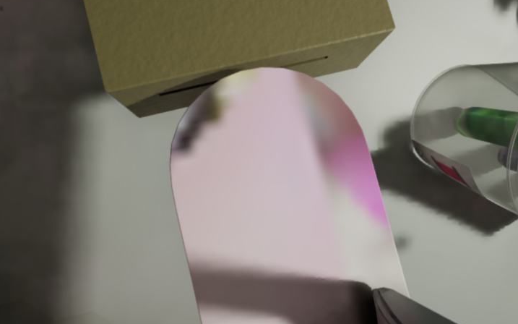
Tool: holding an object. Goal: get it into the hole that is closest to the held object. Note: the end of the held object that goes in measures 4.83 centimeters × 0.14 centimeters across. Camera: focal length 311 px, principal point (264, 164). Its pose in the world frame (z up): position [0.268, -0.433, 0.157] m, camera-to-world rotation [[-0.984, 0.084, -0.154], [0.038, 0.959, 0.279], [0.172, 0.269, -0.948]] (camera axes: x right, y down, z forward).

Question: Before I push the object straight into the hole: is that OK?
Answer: No. Roll the object 5° clockwise, as seen from its back end. Move the object 11.1 mm farther from the camera. Then push it straight in.
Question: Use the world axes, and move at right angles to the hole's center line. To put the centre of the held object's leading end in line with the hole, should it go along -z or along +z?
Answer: -z
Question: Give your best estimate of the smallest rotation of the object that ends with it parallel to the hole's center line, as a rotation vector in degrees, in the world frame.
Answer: [0, 0, 1]
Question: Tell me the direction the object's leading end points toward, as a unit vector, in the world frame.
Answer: [0.15, -0.92, -0.37]
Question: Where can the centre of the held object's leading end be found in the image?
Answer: (245, 70)
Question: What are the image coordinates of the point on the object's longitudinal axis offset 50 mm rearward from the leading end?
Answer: (297, 272)
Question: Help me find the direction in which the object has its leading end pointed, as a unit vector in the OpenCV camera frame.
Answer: [-0.25, -0.97, 0.07]
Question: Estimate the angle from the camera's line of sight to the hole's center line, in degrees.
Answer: 70°
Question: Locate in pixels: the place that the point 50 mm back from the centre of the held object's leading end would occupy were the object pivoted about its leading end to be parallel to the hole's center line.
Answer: (300, 271)
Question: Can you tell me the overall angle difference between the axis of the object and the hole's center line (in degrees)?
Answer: 1°
